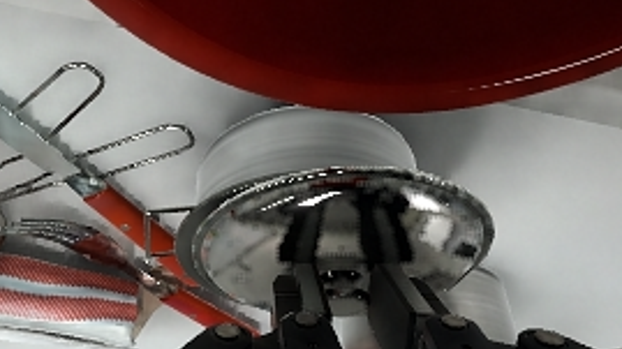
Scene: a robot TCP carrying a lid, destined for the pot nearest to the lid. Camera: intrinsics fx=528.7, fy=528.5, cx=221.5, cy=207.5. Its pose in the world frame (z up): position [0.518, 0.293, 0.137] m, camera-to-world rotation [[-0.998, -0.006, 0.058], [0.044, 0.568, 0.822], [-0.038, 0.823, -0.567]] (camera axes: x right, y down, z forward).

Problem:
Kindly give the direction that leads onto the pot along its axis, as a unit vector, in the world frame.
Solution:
[0.00, 0.00, -1.00]

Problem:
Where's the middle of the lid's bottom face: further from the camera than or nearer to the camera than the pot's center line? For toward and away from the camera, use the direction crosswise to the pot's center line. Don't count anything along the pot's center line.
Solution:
nearer

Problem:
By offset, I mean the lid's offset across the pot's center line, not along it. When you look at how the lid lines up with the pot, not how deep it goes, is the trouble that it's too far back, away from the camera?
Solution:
No

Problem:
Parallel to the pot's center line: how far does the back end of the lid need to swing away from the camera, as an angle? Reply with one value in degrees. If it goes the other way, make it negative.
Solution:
-1

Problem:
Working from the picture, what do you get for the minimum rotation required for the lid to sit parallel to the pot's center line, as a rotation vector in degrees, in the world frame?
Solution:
[1, 1, 0]

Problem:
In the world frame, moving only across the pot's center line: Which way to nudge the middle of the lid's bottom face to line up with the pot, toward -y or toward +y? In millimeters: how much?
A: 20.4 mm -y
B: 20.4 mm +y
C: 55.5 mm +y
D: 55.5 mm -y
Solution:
B

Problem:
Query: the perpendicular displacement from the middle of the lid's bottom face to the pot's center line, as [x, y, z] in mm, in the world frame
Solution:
[6.9, 20.4, 0.0]

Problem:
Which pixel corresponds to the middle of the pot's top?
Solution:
(308, 258)

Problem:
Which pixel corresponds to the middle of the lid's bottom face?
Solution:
(336, 252)

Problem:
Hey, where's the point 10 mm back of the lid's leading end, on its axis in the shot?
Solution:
(339, 280)

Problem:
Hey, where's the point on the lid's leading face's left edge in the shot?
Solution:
(196, 262)

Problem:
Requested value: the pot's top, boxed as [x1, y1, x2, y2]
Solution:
[174, 175, 450, 312]

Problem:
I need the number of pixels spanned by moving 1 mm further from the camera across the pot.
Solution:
1.3

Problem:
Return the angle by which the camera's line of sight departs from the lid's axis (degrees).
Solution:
61

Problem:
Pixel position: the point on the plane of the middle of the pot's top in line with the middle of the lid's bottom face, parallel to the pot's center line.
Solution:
(333, 229)

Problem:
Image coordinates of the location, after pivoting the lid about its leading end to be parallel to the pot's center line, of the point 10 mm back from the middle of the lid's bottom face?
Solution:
(338, 279)

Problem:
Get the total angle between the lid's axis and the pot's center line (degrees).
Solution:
1
